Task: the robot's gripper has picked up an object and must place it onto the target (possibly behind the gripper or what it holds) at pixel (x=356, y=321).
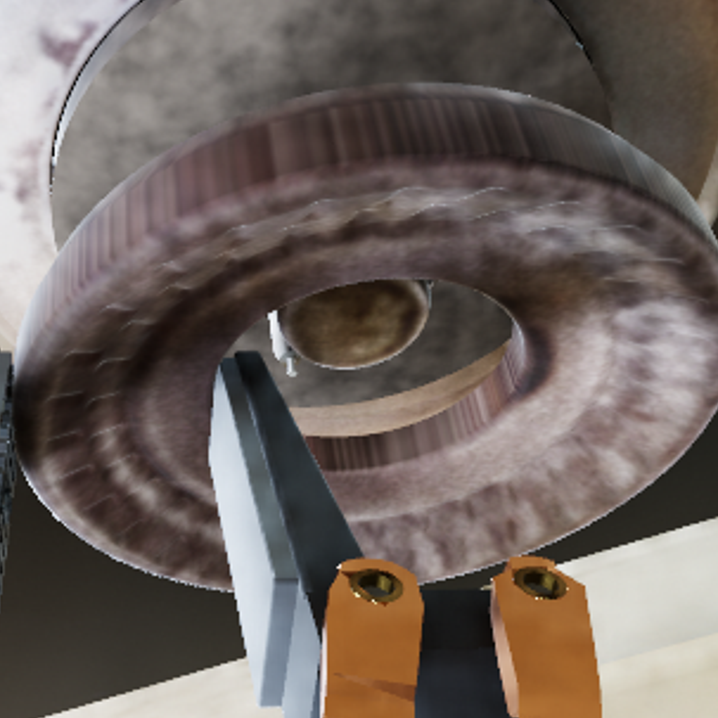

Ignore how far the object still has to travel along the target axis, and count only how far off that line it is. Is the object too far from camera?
Yes

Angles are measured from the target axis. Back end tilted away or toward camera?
away

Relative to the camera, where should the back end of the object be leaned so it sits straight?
Toward the camera

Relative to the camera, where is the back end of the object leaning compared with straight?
Away from the camera
